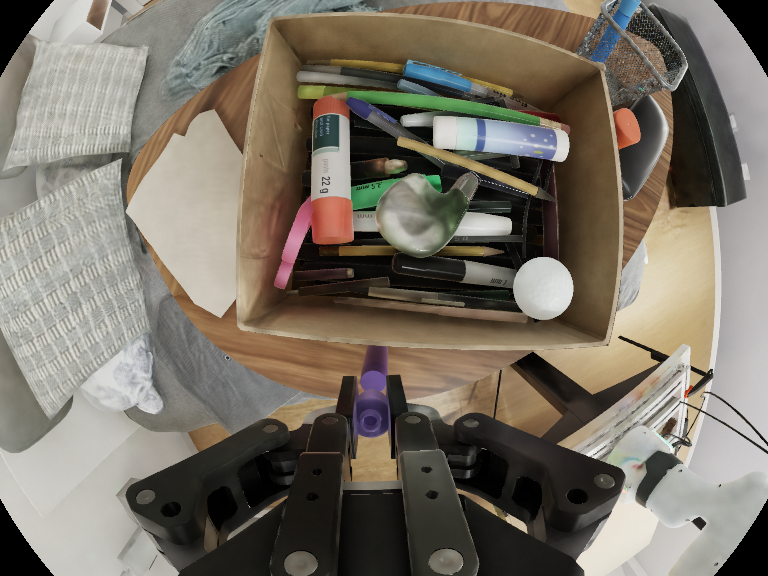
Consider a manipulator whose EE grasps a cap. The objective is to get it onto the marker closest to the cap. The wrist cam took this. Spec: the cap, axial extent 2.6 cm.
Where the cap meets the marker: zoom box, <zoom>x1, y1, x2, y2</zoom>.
<zoom>310, 340, 420, 450</zoom>
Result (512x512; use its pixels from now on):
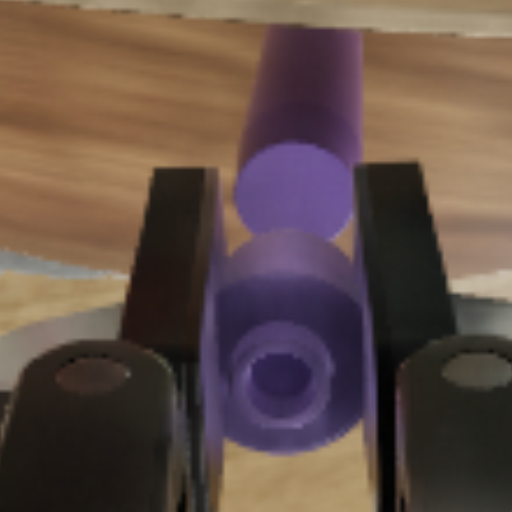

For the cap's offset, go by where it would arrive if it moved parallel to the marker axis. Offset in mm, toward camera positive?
2.4 mm

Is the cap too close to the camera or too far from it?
Too close

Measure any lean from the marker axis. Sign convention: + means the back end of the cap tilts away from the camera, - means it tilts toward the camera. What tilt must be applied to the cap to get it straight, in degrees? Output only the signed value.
+11

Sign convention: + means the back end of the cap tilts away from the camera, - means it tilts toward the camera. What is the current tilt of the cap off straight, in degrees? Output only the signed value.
-11

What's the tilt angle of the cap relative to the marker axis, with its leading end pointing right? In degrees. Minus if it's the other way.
0

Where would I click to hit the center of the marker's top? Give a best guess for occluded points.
x=295, y=197

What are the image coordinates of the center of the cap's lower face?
x=289, y=299

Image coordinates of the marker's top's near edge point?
x=298, y=140

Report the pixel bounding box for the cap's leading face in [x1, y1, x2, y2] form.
[213, 227, 364, 368]

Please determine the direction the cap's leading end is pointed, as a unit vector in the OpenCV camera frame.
[-0.02, 0.09, 1.00]

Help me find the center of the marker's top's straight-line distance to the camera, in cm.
18.0 cm

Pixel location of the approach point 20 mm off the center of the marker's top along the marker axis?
x=291, y=269

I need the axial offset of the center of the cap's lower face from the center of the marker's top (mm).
31.8 mm

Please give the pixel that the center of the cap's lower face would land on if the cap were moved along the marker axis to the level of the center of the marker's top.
x=295, y=180
